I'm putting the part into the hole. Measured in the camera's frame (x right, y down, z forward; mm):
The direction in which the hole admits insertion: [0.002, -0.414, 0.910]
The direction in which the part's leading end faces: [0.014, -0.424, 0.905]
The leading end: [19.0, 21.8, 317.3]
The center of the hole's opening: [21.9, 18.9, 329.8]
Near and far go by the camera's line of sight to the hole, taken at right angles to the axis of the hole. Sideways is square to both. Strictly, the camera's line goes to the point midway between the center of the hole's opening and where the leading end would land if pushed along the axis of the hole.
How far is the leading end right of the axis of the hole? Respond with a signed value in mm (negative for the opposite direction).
-2.6
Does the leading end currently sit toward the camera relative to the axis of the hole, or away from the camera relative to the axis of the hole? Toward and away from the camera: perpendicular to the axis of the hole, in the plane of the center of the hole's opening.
Toward
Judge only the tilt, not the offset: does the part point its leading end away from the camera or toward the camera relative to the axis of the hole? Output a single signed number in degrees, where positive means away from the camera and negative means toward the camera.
-1
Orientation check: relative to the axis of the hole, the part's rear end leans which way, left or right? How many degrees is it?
Left, 1 degree
